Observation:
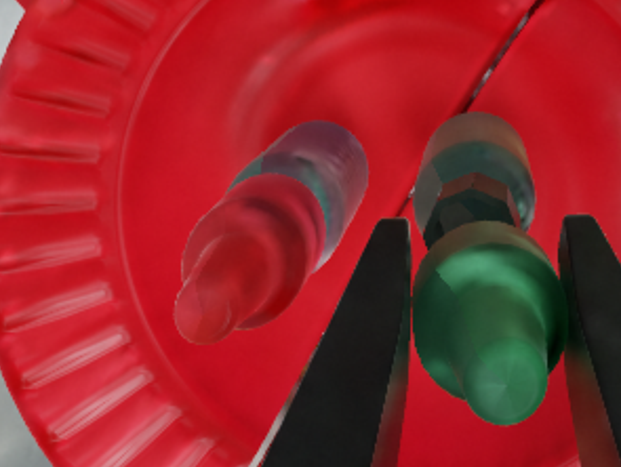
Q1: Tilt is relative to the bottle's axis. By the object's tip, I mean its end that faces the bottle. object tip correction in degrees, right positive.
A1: 3
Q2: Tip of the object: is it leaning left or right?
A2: Left.
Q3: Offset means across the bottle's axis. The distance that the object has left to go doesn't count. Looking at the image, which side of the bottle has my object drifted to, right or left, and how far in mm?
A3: Right, 3.2 mm
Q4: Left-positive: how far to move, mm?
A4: 3.2 mm
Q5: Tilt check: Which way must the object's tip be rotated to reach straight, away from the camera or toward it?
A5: The tip must be rotated 5° toward the camera.
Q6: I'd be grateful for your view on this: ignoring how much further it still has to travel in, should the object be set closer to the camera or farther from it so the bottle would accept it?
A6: closer
